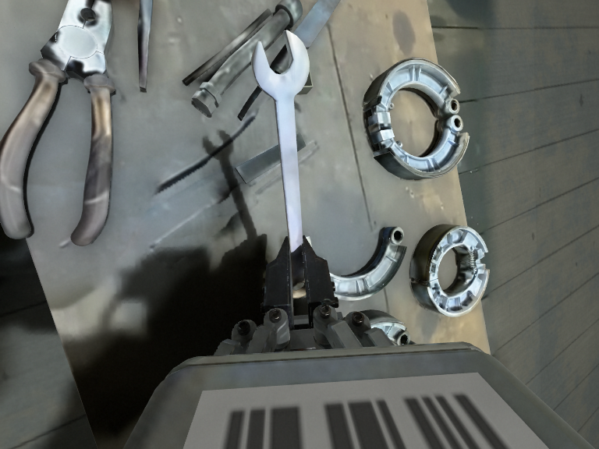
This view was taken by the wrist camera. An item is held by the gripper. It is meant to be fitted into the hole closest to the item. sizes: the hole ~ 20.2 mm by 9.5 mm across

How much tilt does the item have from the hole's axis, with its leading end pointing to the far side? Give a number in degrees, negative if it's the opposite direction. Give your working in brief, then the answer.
If it were straight, the item would be seen about 50° from end-on
It's seen about 41° from end-on
Its tail end leans 50 - 41 = 9° to the near side, so its leading end points to the far side
Answer: 9

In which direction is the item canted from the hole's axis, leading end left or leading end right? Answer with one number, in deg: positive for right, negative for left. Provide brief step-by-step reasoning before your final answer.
Leading end at (299, 294)
50 mm back along its center line: (295, 237)
If it were straight, that would be at (294, 231)
The difference has a component of 0.6 px right
At about 1.64 px/mm, that's 0.6 / 1.64 = 0.4 mm
Its tail end leans asin(0.4 / 50) = 0° that way
Answer: 0

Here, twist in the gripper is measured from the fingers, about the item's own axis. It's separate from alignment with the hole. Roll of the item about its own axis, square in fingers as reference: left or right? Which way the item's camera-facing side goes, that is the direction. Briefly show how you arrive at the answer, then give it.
Across its leading end, its midline runs from (292, 297) to (305, 292)
Square in the fingers, that would run from (292, 295) to (306, 294)
So it's rolled about 19° right
Answer: Right

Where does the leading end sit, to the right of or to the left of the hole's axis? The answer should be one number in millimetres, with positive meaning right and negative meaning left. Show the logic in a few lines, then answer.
Leading end at (299, 294), hole at (301, 324)
Gap along the axis ≈ 26.2 mm
Pushed straight in, it lands at (301, 322)
Its miss has a component of 0.0 px left
Scale that way ≈ 1.34 px/mm
Offset = 0.0 / 1.34 = 0.0 mm
Answer: 0.0

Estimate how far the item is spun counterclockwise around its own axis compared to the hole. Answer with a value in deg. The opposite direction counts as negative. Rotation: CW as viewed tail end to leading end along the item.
18

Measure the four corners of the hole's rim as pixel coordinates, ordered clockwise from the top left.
(288, 320), (314, 318), (315, 328), (288, 330)

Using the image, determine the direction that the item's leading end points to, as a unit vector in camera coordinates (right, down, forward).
[0.05, 0.84, 0.54]

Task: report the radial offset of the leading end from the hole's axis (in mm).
1.6 mm
